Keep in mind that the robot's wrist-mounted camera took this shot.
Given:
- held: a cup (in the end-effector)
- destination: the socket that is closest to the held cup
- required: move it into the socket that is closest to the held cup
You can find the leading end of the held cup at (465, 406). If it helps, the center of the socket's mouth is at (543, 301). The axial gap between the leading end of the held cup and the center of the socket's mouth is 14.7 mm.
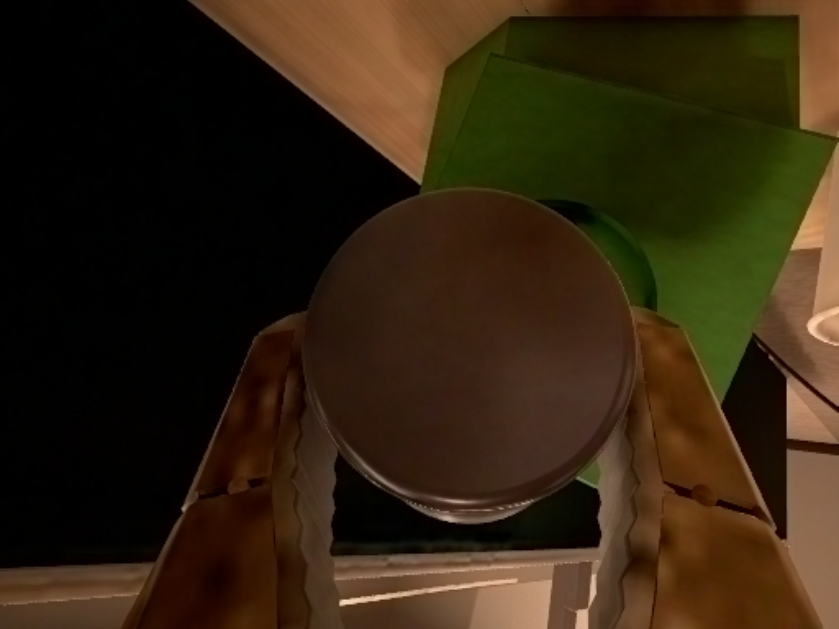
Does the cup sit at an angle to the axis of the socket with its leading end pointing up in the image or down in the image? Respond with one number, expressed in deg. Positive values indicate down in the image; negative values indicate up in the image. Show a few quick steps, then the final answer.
Leading end at (465, 406)
50 mm back along its center line: (464, 385)
If it were straight, that would be at (428, 431)
The difference has a component of 45.6 px up in the image
At about 4.07 px/mm, that's 45.6 / 4.07 = 11.2 mm
Its rear end leans asin(11.2 / 50) = 13° that way, so its leading end points down in the image
So: 13

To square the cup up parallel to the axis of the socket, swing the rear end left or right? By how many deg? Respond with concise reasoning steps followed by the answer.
Leading end at (465, 406)
50 mm back along its center line: (464, 385)
If it were straight, that would be at (428, 431)
The difference has a component of 34.8 px right
At about 3.94 px/mm, that's 34.8 / 3.94 = 8.8 mm
Its rear end leans asin(8.8 / 50) = 10° that way, so its leading end points left
So: 10° left

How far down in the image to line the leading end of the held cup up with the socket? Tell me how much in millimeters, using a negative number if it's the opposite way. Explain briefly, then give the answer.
Leading end at (465, 406), socket at (543, 301)
Gap along the axis ≈ 14.7 mm
Pushed straight in, it lands at (472, 401)
Its miss has a component of 100.7 px down in the image
Scale that way ≈ 2.7 px/mm
Offset = 100.7 / 2.7 = 37.3 mm
So: -37.3

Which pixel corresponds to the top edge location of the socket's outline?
(541, 199)

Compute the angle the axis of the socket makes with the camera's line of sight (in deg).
5

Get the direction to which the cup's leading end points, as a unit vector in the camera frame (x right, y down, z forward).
[0.09, 0.28, 0.95]

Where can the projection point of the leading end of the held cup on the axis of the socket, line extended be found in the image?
(542, 297)
